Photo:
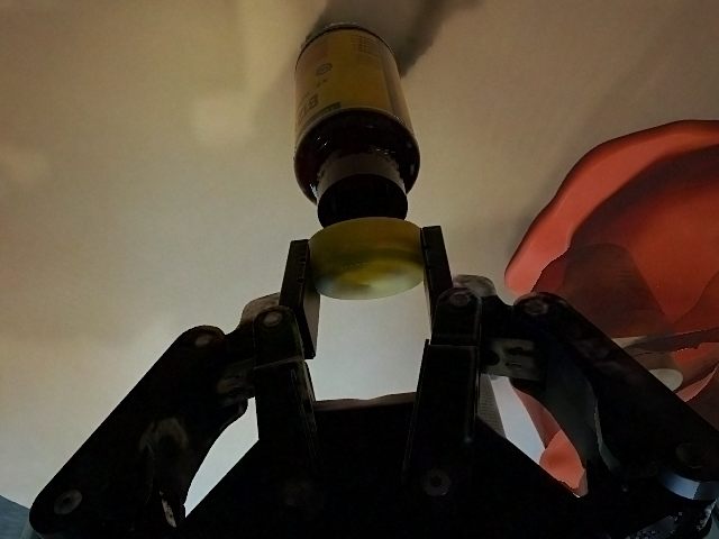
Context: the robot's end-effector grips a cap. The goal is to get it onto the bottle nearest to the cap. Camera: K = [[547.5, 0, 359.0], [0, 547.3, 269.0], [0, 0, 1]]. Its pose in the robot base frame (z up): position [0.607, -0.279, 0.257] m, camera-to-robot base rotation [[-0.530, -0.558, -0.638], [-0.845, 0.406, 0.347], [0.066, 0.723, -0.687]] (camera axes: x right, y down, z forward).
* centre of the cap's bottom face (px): (365, 243)
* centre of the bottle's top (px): (362, 211)
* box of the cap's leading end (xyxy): [307, 216, 423, 265]
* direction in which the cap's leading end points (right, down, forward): [-0.10, -0.93, 0.36]
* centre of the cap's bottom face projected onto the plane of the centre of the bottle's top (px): (362, 214)
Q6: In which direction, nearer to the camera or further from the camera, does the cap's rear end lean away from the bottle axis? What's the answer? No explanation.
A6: further
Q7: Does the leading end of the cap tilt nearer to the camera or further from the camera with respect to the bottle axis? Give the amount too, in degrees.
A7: nearer, 23 deg
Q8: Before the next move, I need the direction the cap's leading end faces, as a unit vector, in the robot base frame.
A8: [0.34, -0.17, -0.92]
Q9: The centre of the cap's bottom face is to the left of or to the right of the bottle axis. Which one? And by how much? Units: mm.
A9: left, 0.4 mm
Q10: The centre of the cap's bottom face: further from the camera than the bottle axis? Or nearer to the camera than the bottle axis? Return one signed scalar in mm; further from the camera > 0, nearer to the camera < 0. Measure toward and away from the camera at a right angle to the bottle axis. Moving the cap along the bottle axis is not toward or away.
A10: 1.8
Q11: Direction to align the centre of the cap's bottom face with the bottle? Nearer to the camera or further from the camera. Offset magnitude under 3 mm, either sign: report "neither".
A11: neither
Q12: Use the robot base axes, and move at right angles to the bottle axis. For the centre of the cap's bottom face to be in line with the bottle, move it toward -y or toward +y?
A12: -y
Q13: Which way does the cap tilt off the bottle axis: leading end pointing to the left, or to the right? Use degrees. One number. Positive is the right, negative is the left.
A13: 0
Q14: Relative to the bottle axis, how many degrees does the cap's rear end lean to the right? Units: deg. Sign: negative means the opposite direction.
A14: 0
